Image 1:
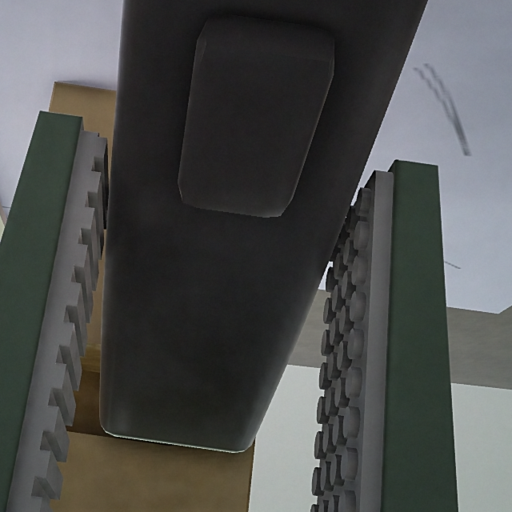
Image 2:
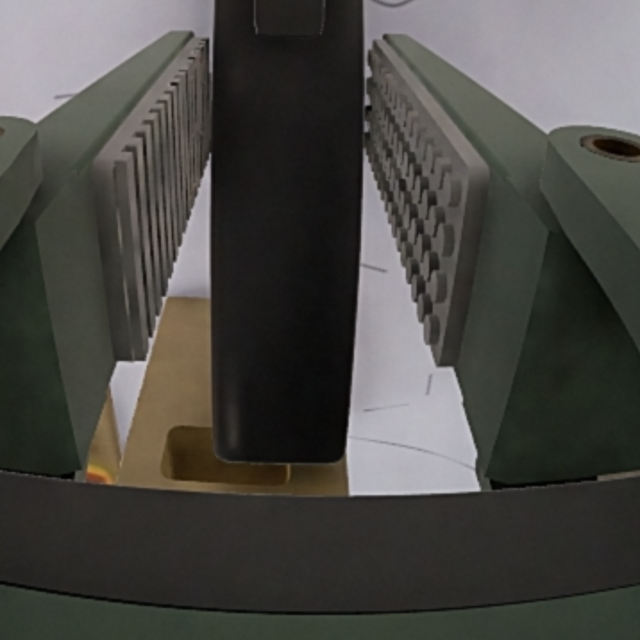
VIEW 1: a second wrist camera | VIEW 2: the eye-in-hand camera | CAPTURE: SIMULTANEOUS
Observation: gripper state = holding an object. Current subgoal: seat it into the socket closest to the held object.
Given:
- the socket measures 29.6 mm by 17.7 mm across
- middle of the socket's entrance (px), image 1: (117, 391)
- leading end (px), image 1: (179, 404)
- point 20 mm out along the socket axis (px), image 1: (117, 373)
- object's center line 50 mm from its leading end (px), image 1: (205, 281)
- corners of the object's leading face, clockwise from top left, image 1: (112, 353), (255, 373), (249, 457), (98, 436)
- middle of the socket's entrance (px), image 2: (226, 454)
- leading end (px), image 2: (279, 445)
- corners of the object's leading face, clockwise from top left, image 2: (220, 423), (339, 425), (344, 467), (212, 464)
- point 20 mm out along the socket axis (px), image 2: (225, 393)
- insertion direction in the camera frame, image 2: [-0.01, 0.90, 0.44]
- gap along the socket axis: 6 mm
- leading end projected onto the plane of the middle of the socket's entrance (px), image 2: (278, 462)
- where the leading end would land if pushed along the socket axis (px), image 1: (177, 408)

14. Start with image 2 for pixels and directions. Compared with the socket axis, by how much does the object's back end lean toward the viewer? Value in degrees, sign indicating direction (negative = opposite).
-12

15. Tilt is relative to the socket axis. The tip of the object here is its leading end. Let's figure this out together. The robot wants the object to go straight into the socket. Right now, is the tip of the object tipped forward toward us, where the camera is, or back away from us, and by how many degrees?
Forward toward us, 12 degrees.

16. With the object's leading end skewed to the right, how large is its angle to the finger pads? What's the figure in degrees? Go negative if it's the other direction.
0

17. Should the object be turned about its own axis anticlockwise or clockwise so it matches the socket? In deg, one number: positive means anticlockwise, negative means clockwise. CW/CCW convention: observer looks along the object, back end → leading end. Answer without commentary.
0

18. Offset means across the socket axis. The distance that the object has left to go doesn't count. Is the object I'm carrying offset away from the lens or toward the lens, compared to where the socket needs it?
It's offset toward the lens.

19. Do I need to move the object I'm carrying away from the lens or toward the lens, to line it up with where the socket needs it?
I need to move it away from the lens.
